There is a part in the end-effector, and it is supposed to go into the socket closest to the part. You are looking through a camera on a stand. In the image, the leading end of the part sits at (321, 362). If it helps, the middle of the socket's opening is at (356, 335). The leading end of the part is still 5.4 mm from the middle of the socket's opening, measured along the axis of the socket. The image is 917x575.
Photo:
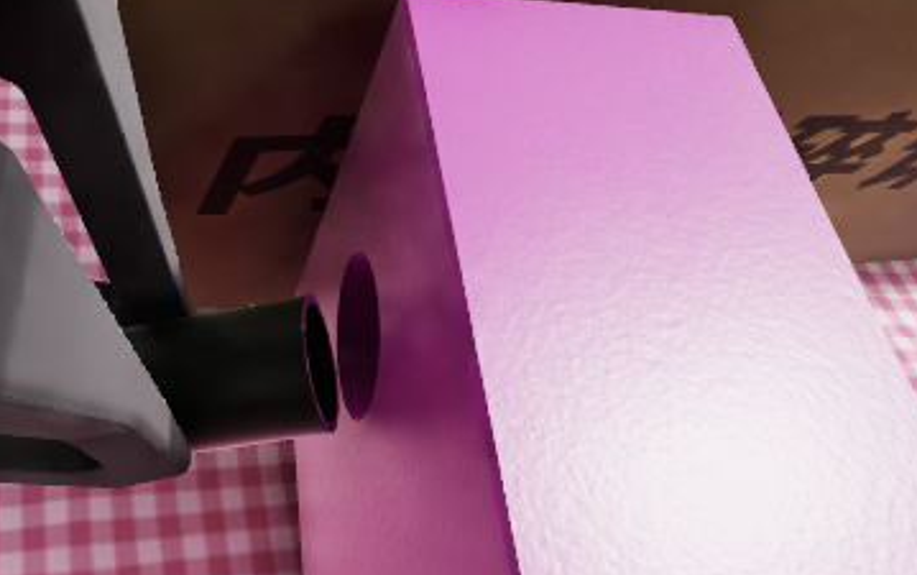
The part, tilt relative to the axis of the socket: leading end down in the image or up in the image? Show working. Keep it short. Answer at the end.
Leading end at (321, 362)
20 mm back along its center line: (198, 382)
If it were straight, that would be at (189, 360)
The difference has a component of 23.4 px down in the image
At about 6.61 px/mm, that's 23.4 / 6.61 = 3.5 mm
Its back end leans asin(3.5 / 20) = 10° that way, so its leading end points up in the image
Answer: up

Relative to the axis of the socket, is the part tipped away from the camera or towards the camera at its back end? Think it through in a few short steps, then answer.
If it were straight, the part would be seen about 78° from end-on
It's seen about 101° from end-on
Its back end leans 101 - 78 = 23° away from the camera, so its leading end points towards the camera
Answer: away

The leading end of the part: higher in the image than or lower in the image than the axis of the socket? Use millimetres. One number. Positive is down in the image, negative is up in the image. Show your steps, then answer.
Leading end at (321, 362), socket at (356, 335)
Gap along the axis ≈ 5.4 mm
Pushed straight in, it lands at (356, 362)
Its miss has a component of 27.7 px down in the image
Scale that way ≈ 6.56 px/mm
Offset = 27.7 / 6.56 = 4.2 mm
Answer: 4.2
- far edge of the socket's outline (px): (336, 336)
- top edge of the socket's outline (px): (356, 251)
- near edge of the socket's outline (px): (379, 333)
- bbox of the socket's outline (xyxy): [336, 250, 379, 420]
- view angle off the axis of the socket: 75°
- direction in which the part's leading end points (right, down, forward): [0.96, -0.19, -0.23]
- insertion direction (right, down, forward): [0.99, 0.03, 0.16]
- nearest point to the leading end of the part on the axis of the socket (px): (321, 334)
